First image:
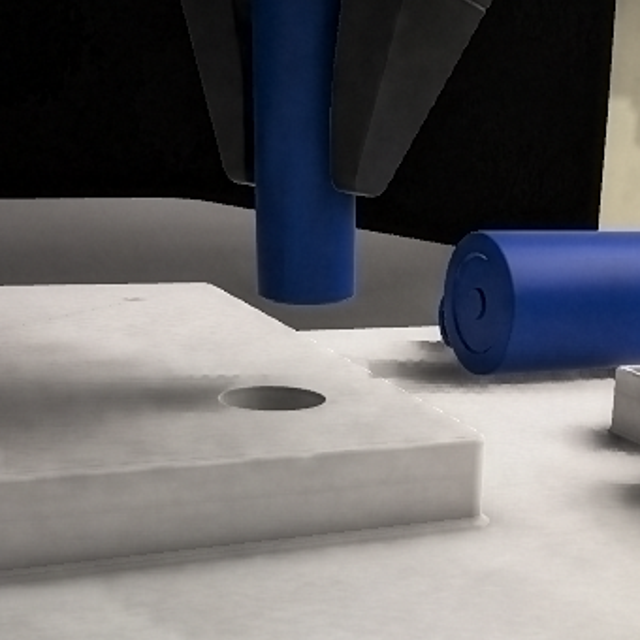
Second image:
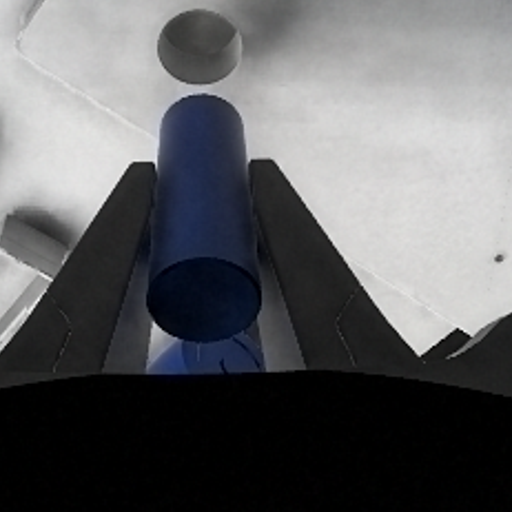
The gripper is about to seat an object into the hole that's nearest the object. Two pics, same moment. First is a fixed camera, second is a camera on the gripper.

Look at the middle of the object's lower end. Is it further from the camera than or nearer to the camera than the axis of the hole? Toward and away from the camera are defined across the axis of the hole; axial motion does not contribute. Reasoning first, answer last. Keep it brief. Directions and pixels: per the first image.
The first image: leading end at (306, 295), hole at (272, 397)
The second image: leading end at (201, 130), hole at (199, 48)
Let g be the gap along the axis, d the offset away from the first image's camera, and s the offset to the right in the first image
s ≈ 5.1 mm
In the first image it looks 16.9 mm out along the axis: 0.97 g + 0.24 d = 16.9
In the second image it looks 15.6 mm out along the axis: 0.44 g + 0.75 d + 0.5 s = 15.6
Solving: g = 15.3 mm, d = 8.4 mm
Answer: further
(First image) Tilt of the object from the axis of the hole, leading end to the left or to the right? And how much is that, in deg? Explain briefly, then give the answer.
Leading end at (306, 295)
30 mm back along its center line: (305, 109)
If it were straight, that would be at (311, 109)
The difference has a component of 6.2 px to the left
At about 6.36 px/mm, that's 6.2 / 6.36 = 1.0 mm
Its back end leans asin(1.0 / 30) = 2° that way, so its leading end points to the right
Answer: 2° right
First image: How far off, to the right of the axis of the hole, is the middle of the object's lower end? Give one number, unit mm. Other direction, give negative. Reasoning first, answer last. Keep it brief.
Leading end at (306, 295), hole at (272, 397)
Gap along the axis ≈ 15.4 mm
Pushed straight in, it lands at (304, 386)
Its miss has a component of 31.6 px to the right
Scale that way ≈ 6.16 px/mm
Offset = 31.6 / 6.16 = 5.1 mm
Answer: 5.1
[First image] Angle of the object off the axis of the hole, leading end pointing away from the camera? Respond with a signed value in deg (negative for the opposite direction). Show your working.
If it were straight, the object would be seen about 81° from end-on
It's seen about 79° from end-on
Its back end leans 81 - 79 = 2° nearer to the camera, so its leading end points further from the camera
Answer: 2
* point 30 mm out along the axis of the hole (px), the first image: (276, 210)
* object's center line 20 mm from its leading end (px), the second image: (202, 188)
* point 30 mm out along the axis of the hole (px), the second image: (199, 127)
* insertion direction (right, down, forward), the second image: [0.04, -0.57, 0.82]
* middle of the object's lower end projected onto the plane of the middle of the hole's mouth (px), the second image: (201, 90)
